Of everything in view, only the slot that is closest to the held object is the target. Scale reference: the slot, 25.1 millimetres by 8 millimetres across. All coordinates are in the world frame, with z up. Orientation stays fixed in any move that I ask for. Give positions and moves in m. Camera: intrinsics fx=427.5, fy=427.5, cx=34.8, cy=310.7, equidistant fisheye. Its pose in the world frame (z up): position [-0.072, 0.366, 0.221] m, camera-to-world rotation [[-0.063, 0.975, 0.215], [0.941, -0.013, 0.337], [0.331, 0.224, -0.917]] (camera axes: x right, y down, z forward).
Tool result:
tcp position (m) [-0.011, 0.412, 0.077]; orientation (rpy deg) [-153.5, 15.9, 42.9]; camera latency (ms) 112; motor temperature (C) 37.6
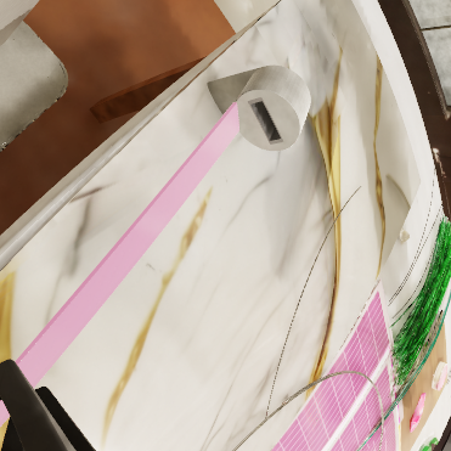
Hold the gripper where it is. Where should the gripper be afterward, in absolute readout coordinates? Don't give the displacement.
[-0.011, 0.412, 0.077]

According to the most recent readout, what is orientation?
[-153.5, 15.9, 42.9]
